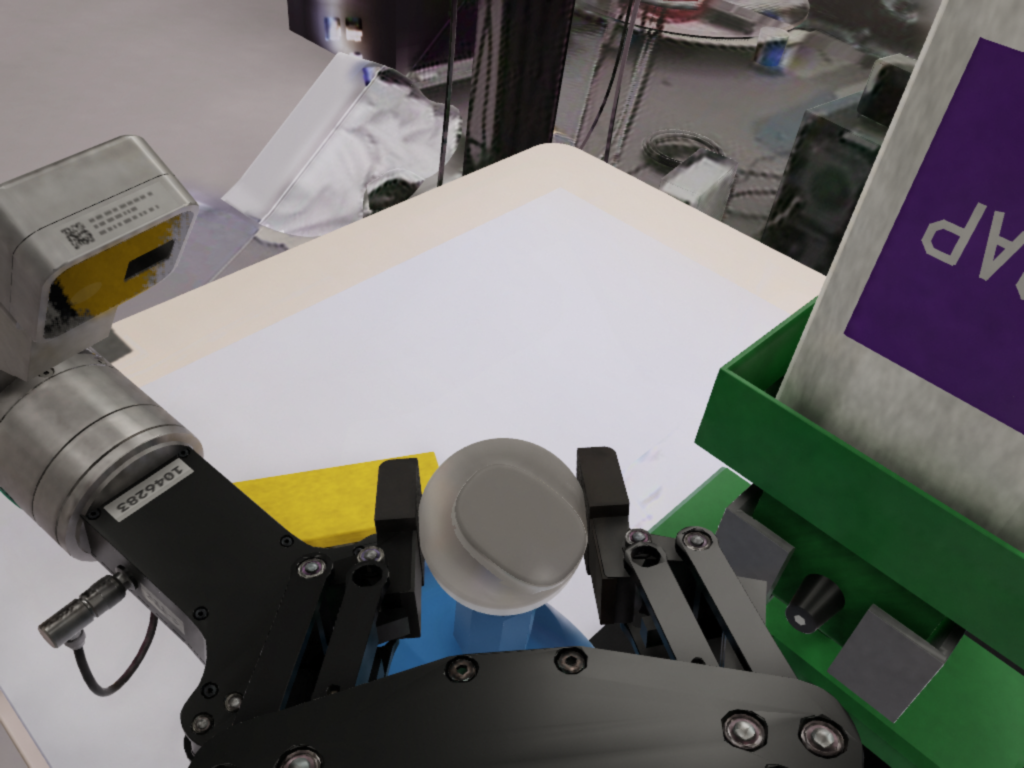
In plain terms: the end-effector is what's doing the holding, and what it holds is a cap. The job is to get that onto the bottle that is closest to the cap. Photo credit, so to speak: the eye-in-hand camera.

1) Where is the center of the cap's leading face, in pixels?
[503, 532]

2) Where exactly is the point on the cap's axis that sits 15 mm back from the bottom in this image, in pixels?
[503, 517]

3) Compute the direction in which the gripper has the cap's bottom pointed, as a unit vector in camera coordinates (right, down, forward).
[-0.02, 0.35, 0.94]

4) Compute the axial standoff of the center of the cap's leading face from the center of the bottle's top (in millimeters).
16

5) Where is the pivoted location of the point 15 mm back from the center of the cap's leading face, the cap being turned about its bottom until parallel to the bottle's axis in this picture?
[509, 485]

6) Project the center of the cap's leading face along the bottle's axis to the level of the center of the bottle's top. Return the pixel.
[496, 577]

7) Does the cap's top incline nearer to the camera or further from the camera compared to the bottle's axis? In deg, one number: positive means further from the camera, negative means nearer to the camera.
-27.5

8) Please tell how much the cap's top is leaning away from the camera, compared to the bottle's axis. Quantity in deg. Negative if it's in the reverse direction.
-27.5

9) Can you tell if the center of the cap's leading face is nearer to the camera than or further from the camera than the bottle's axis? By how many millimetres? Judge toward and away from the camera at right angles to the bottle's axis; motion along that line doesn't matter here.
2 mm further

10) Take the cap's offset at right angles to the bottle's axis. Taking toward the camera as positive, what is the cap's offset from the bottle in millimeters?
-2 mm

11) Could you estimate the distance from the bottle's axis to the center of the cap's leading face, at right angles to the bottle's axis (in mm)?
2
